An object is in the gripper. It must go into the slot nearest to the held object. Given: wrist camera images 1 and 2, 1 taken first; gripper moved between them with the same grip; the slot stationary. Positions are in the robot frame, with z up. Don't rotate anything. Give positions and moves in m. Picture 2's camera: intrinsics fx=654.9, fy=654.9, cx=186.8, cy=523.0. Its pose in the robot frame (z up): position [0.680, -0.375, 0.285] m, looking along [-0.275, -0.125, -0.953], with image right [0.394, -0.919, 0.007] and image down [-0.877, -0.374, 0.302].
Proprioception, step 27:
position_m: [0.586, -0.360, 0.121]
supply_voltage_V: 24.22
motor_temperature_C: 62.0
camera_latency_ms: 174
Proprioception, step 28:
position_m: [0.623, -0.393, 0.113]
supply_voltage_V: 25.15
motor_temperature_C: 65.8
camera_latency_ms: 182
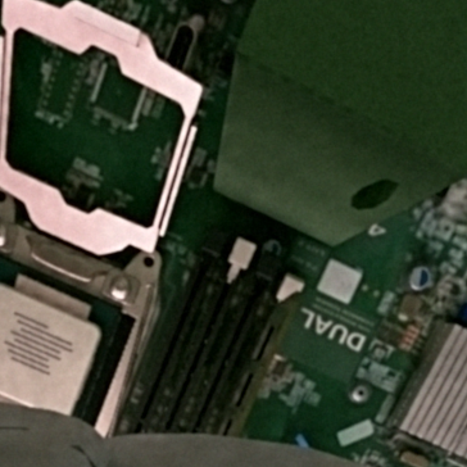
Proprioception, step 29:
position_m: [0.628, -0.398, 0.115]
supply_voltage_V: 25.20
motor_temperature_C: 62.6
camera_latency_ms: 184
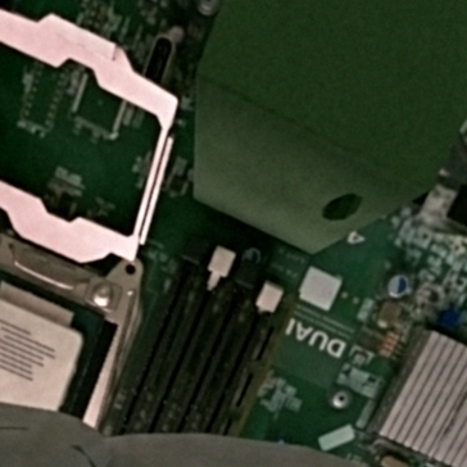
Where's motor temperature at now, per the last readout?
62.6 C

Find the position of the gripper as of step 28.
[0.623, -0.393, 0.113]
